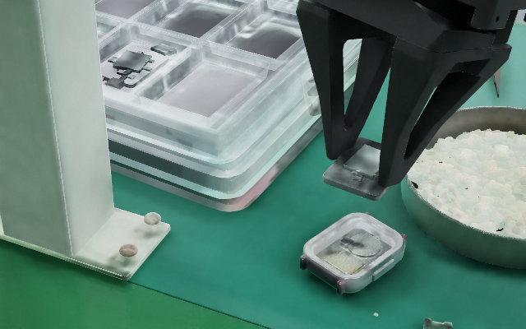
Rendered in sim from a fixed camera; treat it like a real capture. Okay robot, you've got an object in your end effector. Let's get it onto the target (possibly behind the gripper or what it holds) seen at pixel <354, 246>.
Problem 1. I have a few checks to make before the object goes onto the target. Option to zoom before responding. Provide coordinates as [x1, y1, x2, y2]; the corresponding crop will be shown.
[200, 70, 440, 310]
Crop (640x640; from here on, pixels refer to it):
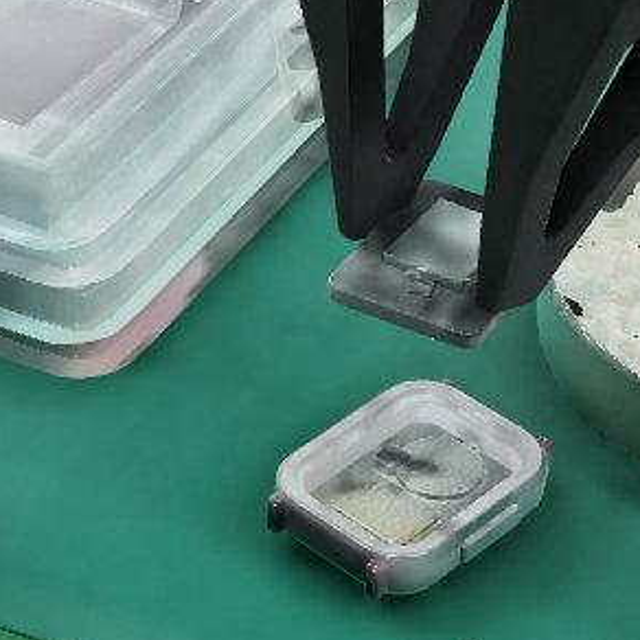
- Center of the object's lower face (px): (446, 268)
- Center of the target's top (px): (412, 469)
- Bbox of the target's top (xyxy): [294, 394, 529, 551]
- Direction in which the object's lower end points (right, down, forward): [0.00, 0.80, 0.60]
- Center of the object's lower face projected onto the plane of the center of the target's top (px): (434, 410)
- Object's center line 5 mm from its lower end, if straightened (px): (448, 245)
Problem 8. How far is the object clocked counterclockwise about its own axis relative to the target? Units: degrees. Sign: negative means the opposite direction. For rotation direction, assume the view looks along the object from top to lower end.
14
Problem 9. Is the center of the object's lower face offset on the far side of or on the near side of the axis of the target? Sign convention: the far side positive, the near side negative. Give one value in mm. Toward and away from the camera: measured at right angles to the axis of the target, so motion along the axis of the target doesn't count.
16.9
